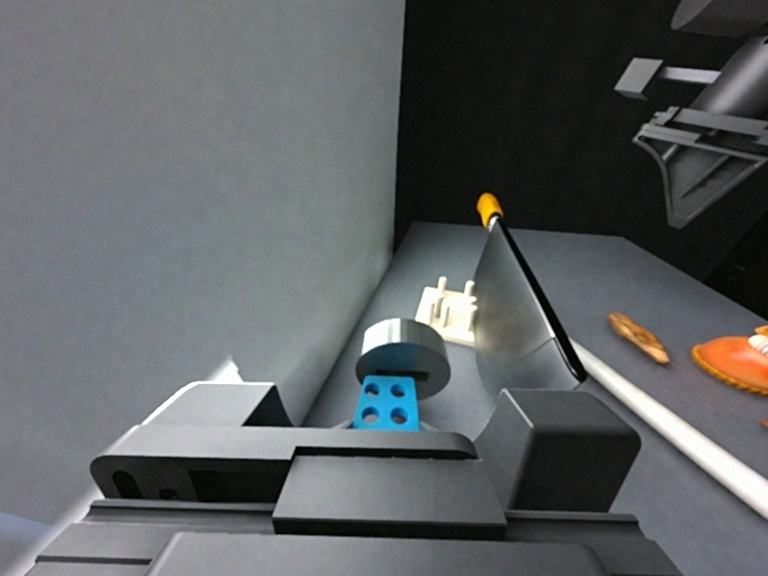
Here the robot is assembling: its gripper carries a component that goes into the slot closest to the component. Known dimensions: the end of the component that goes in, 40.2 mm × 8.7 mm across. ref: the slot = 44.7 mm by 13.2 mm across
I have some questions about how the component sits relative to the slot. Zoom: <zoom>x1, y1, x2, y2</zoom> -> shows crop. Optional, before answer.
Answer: <zoom>310, 310, 470, 470</zoom>
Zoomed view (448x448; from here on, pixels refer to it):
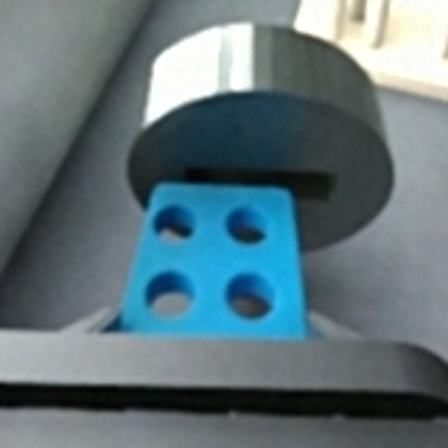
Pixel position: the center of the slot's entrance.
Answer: (258, 184)
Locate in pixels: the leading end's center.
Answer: (221, 195)
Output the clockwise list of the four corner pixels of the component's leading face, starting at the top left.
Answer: (156, 182), (287, 185), (286, 208), (158, 204)
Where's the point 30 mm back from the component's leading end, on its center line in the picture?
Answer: (216, 293)
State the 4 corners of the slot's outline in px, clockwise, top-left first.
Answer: (181, 166), (338, 173), (334, 201), (183, 194)
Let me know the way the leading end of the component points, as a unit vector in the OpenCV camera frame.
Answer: [0.06, -0.42, 0.90]
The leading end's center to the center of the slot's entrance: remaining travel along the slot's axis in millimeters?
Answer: 4 mm
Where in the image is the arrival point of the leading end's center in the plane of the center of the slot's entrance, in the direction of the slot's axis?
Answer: (222, 181)
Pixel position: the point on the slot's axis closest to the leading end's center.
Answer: (258, 197)
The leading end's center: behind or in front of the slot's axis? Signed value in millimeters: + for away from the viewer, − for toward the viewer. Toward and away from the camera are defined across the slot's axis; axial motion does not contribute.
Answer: 0
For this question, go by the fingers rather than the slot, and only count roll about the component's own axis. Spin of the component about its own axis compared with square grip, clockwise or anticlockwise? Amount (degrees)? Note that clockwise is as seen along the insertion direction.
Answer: anticlockwise, 2°
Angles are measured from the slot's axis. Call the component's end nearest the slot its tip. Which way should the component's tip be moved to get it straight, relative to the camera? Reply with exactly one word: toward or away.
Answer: toward
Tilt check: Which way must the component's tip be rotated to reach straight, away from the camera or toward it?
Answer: The tip must be rotated 8° toward the camera.
